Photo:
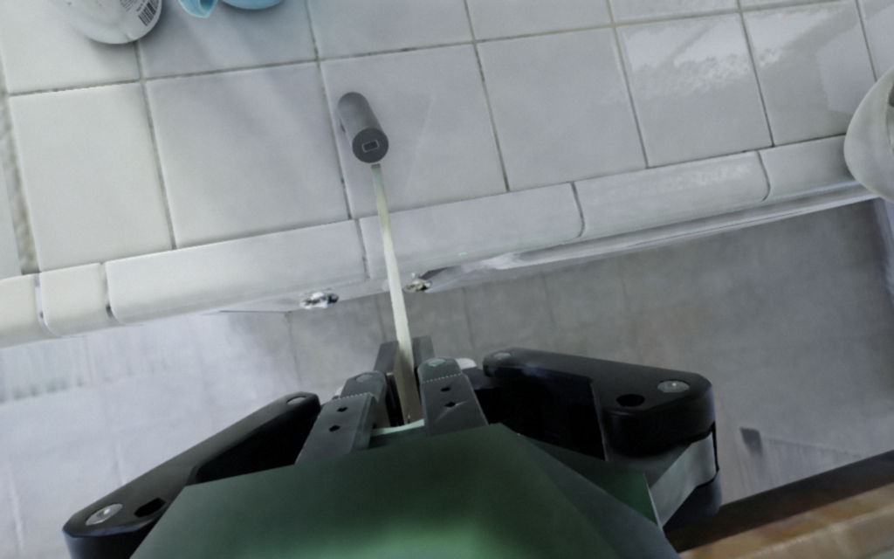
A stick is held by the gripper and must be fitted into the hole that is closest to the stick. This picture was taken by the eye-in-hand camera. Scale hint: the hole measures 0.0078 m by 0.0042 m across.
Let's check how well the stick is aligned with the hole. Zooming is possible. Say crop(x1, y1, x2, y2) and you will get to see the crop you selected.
crop(330, 120, 430, 220)
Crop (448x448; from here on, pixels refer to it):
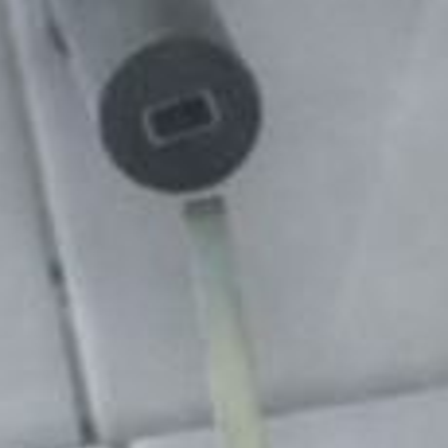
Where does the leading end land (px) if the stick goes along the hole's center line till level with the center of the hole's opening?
(196, 187)
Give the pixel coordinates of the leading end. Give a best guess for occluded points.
(203, 202)
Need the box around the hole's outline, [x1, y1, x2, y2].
[145, 91, 216, 143]
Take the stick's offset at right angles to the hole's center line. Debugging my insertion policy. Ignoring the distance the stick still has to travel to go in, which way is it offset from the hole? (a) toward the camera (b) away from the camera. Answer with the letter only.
b
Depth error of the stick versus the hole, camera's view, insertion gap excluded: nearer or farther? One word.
farther
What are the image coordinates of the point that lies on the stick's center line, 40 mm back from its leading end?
(236, 407)
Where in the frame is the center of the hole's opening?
(181, 117)
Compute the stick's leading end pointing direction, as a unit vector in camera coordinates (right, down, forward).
[-0.19, -0.72, 0.66]
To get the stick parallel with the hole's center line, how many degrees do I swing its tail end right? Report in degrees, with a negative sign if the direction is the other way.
8
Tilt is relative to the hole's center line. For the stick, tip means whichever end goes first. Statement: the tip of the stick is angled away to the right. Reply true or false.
true
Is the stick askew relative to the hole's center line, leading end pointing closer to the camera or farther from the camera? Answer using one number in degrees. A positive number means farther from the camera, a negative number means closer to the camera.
-6
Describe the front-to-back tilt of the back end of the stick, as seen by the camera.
Leaning away from the camera
